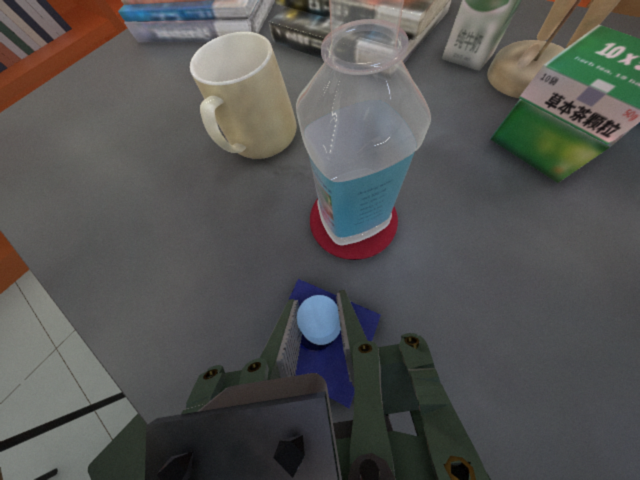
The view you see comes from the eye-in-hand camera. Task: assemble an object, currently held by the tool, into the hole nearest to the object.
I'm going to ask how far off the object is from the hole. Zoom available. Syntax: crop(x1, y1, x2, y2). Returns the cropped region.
crop(260, 280, 360, 380)
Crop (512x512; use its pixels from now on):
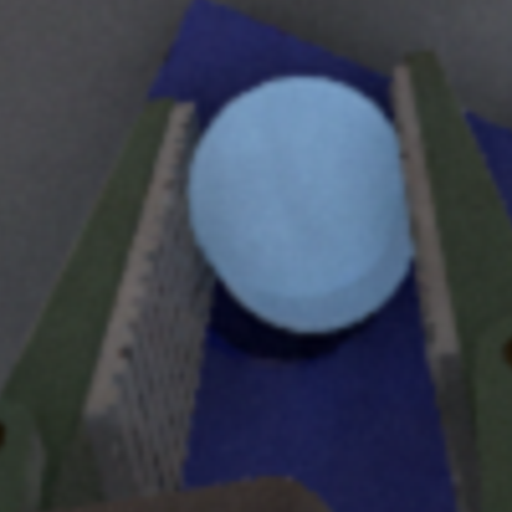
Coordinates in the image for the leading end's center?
[314, 218]
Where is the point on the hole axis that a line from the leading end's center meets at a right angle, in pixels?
[272, 235]
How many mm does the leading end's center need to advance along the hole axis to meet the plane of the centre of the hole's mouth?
Unclear from nearly end-on: roughly 3 to 23 mm. A side view would settle it.
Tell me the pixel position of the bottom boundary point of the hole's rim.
[276, 368]
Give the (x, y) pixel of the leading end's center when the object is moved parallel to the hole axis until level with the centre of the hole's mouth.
[319, 219]
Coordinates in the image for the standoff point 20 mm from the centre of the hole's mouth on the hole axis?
[259, 235]
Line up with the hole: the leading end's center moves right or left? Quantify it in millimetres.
6 mm left
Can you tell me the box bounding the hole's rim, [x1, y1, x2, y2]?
[161, 114, 396, 368]
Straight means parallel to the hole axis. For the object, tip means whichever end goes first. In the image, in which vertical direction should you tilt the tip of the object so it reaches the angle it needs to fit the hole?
Up
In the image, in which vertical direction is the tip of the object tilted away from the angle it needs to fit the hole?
Down
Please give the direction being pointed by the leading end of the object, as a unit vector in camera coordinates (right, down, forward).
[0.15, 0.58, 0.80]
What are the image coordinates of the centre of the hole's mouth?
[278, 236]
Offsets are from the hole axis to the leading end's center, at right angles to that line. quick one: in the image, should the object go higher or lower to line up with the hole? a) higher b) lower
b
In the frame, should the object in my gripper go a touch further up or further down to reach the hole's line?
down
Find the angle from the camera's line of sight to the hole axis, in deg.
8
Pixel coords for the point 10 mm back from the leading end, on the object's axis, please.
[304, 199]
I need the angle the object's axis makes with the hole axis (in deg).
14
